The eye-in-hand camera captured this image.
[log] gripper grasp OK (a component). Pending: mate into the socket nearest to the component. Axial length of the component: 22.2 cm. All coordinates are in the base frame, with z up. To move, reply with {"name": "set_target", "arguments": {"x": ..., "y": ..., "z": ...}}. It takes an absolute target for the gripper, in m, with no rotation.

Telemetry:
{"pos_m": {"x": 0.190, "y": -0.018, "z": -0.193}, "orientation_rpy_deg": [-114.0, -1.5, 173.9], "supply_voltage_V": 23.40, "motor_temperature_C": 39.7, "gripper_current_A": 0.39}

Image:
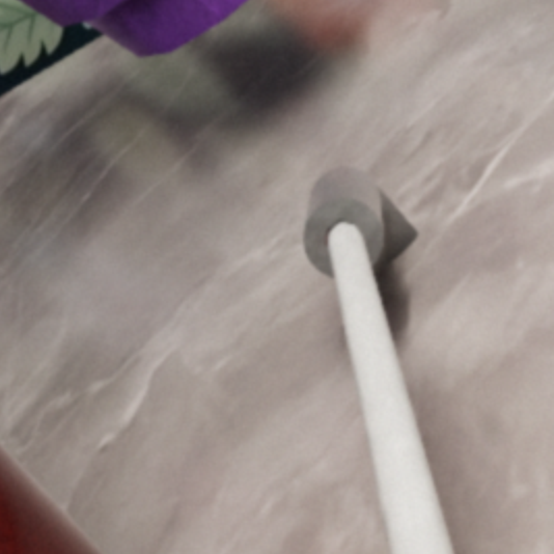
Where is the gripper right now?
{"x": 0.190, "y": -0.018, "z": -0.193}
